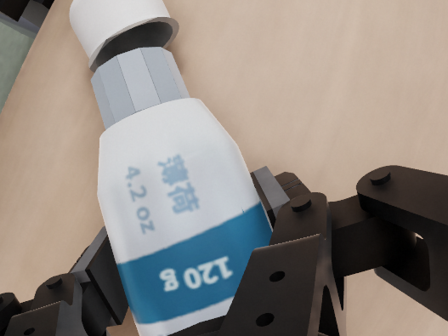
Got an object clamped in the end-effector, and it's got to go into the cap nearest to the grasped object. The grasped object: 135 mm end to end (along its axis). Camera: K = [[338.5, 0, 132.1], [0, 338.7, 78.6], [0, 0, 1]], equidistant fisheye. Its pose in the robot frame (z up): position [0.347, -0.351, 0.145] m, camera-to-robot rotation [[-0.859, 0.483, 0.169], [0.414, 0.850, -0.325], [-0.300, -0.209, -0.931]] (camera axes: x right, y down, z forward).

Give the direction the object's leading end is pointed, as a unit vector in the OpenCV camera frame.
[-0.31, -0.86, 0.41]
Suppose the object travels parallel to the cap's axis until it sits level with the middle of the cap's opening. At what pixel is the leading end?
[122, 49]
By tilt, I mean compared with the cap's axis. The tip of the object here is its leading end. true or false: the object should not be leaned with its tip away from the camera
true
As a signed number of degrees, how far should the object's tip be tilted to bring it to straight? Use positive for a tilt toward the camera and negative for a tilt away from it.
+5°
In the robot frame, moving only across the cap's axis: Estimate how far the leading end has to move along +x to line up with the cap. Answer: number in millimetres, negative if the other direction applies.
-4.3
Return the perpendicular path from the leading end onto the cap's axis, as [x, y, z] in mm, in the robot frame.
[-4.3, 0.0, -4.5]
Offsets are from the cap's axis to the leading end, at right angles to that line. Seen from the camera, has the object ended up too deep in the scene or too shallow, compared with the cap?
Too shallow
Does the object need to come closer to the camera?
No.
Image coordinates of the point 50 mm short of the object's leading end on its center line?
[177, 197]
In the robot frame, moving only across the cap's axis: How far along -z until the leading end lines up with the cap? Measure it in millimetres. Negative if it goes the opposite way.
4.5
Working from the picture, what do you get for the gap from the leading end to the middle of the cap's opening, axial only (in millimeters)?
9.5 mm
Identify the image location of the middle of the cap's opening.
[134, 47]
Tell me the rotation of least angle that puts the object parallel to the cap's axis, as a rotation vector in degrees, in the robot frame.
[-6, 0, 5]
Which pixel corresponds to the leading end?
[132, 70]
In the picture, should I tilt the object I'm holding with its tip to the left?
Yes
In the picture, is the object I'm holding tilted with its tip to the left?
No
